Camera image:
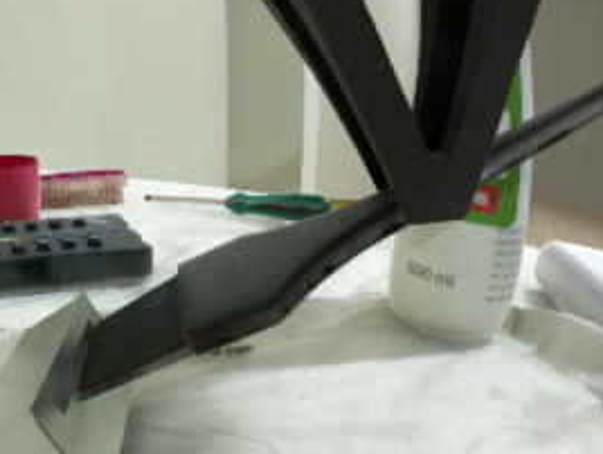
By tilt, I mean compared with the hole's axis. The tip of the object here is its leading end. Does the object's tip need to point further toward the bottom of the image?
Yes
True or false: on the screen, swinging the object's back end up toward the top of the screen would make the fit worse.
False
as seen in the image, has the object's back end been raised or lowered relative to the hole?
it's been lowered.
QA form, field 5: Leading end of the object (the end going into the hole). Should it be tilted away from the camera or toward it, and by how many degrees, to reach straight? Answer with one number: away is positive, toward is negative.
5°
